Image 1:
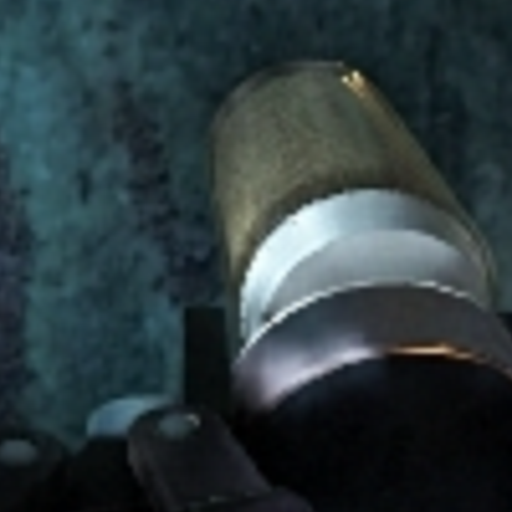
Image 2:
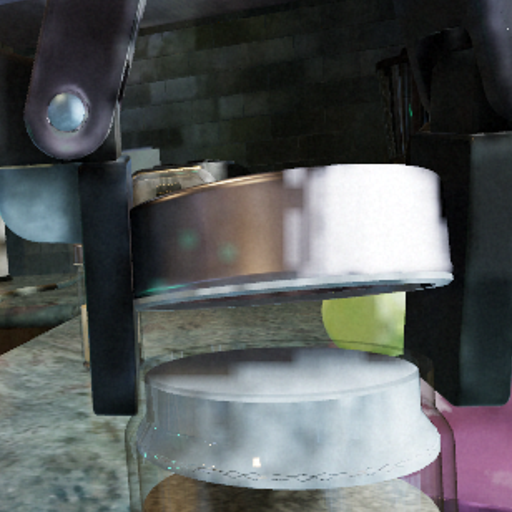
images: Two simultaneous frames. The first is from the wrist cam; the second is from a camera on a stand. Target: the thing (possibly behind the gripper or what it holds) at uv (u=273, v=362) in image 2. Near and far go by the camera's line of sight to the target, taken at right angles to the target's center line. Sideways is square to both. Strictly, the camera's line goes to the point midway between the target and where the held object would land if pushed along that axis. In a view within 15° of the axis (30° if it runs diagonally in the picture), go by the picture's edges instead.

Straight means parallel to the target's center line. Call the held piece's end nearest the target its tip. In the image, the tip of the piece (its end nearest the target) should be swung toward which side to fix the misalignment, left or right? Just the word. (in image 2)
left

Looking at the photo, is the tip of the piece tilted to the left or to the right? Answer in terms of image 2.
To the right.

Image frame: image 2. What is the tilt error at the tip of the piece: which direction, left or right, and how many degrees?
Right, 2°

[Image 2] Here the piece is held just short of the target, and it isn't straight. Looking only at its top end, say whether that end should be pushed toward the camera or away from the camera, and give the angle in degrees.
Toward the camera, 9°

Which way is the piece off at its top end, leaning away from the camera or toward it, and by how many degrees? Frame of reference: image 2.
Away from the camera, 9°

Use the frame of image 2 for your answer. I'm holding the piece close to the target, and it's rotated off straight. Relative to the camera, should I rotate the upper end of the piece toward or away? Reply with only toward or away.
toward

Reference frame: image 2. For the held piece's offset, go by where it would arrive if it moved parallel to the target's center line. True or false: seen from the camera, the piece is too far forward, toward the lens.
False

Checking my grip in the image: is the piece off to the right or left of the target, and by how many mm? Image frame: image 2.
Right, 1 mm

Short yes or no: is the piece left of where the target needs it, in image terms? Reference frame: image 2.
No

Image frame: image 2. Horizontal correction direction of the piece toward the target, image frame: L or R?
L
